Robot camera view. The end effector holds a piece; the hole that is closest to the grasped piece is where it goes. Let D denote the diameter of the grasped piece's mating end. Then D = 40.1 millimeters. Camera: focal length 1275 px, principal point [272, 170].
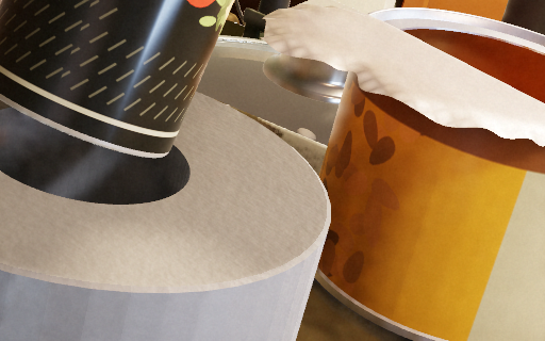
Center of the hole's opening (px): [84, 151]
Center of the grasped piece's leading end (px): [72, 113]
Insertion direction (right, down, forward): [-0.24, 0.88, 0.40]
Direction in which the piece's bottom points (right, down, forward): [-0.41, 0.90, 0.17]
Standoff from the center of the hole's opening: 0.7 cm
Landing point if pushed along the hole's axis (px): [66, 144]
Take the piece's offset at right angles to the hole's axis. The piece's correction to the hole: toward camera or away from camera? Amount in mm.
Toward camera, 1 mm.
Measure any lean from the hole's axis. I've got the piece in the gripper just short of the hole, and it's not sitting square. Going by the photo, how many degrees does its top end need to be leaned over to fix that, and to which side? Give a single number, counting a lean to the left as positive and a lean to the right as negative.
11°
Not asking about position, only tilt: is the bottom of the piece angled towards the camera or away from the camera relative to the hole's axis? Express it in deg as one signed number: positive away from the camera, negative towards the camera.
-12
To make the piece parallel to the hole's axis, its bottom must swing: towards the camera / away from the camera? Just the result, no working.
Away
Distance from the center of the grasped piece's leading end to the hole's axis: 0.4 cm
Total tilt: 17°
